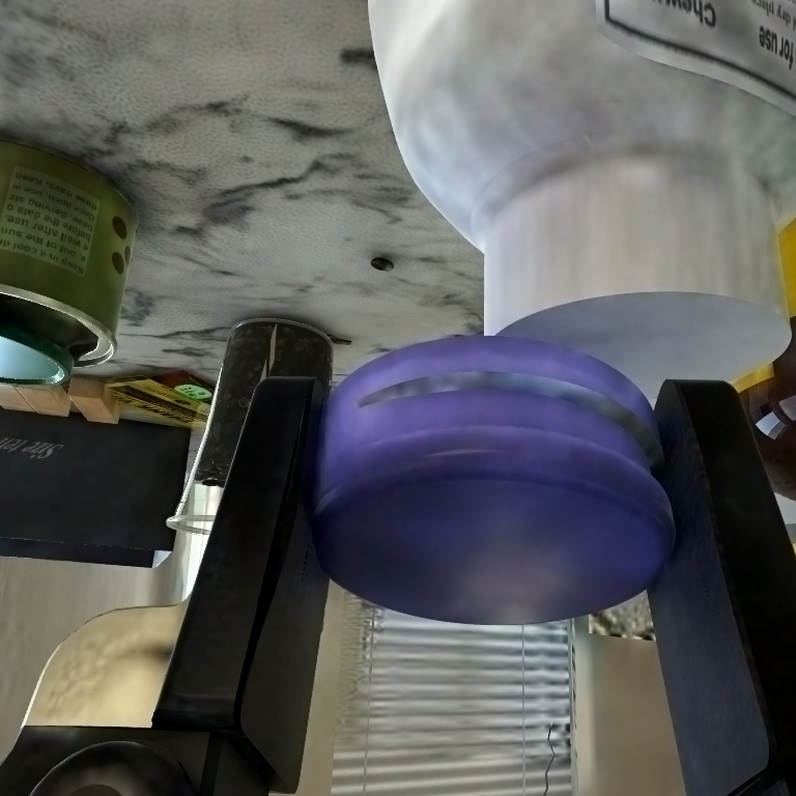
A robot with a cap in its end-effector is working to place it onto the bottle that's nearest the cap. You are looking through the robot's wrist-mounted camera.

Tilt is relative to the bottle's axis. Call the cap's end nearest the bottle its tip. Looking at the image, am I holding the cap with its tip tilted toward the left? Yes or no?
Yes
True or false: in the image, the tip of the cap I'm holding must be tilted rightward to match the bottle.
True
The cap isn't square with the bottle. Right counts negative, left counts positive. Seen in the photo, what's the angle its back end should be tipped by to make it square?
3°
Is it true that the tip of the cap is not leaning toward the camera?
Yes
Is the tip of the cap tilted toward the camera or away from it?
away
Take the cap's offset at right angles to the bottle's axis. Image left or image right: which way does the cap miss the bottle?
Image left
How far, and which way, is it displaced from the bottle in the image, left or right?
17 mm left
